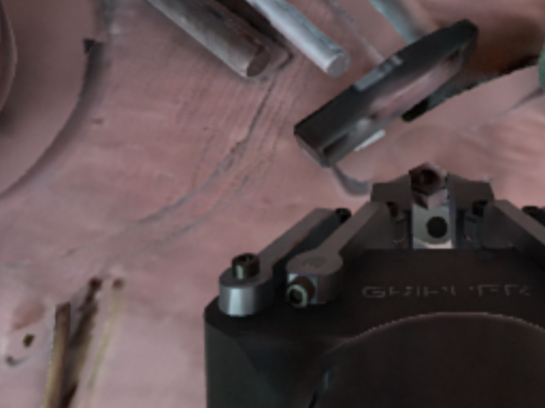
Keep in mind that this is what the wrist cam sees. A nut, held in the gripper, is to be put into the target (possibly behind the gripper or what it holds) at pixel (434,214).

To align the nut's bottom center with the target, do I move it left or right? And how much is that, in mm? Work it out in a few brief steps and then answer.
Bottom at [427, 193], target at [434, 214]
Gap along the axis ≈ 33.9 mm
Pushed straight in, it lands at [425, 223]
Its miss has a component of 8.4 px left
Scale that way ≈ 2.33 px/mm
Offset = 8.4 / 2.33 = 3.6 mm
Answer: Right, 3.6 mm
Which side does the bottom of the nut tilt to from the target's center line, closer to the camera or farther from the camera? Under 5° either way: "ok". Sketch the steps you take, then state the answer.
Bottom at [427, 193]
10 mm back along its center line: [427, 177]
If it were straight, that would be at [428, 183]
The difference has a component of 6.5 px farther from the camera
At about 2.57 px/mm, that's 6.5 / 2.57 = 2.5 mm
Its top leans asin(2.5 / 10) = 14° that way, so its bottom points closer to the camera
Answer: Closer
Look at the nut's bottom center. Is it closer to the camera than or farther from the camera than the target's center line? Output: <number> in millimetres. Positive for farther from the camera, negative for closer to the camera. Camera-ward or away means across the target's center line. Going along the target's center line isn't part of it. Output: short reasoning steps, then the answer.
Bottom at [427, 193], target at [434, 214]
Gap along the axis ≈ 33.9 mm
Pushed straight in, it lands at [425, 223]
Its miss has a component of 9.5 px closer to the camera
Scale that way ≈ 2.31 px/mm
Offset = 9.5 / 2.31 = 4.1 mm
Answer: -4.1
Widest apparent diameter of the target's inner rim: 59 px
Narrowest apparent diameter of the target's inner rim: 57 px
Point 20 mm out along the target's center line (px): [436, 197]
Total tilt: 15°
